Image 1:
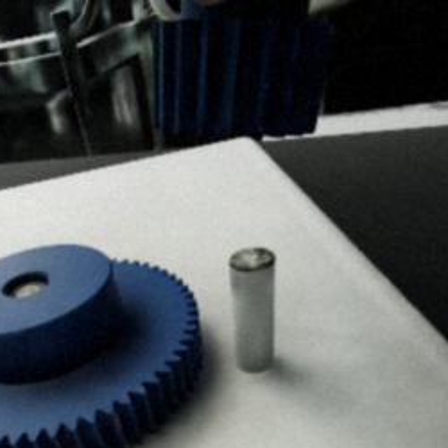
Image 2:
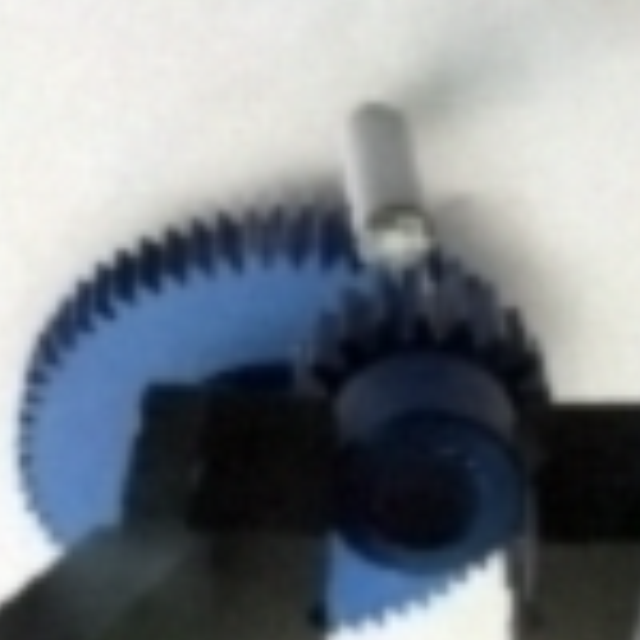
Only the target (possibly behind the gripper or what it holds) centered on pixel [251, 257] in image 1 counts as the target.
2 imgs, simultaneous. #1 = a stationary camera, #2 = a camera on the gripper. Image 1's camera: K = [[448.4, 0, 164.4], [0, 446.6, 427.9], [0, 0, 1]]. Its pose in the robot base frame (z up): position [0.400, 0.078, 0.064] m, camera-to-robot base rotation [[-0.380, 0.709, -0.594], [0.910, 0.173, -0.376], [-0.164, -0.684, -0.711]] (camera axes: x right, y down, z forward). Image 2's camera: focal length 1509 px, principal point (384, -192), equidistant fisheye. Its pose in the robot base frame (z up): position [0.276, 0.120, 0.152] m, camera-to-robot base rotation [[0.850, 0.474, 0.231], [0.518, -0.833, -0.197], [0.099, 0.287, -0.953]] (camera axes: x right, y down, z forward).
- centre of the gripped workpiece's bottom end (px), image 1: (233, 128)
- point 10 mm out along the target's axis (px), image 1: (250, 193)
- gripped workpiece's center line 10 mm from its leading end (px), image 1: (242, 30)
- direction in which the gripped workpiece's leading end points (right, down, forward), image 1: [-0.01, 0.77, 0.64]
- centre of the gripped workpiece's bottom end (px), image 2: (418, 376)
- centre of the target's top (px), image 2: (396, 240)
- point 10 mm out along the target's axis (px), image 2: (408, 299)
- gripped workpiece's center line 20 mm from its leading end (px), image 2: (426, 494)
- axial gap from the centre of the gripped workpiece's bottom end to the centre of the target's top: 19 mm
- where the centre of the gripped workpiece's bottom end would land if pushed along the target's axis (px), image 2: (395, 258)
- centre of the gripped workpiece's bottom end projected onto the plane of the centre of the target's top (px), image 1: (239, 259)
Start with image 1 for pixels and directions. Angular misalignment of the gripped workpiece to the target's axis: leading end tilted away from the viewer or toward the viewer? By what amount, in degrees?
toward, 8 degrees
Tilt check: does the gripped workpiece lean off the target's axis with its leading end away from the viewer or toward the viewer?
toward
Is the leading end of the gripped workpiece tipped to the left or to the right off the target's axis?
left
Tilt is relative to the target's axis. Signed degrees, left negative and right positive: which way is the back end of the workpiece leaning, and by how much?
+9°
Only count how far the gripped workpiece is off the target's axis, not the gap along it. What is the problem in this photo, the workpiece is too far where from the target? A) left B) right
A
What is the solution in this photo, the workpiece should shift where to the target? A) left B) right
B
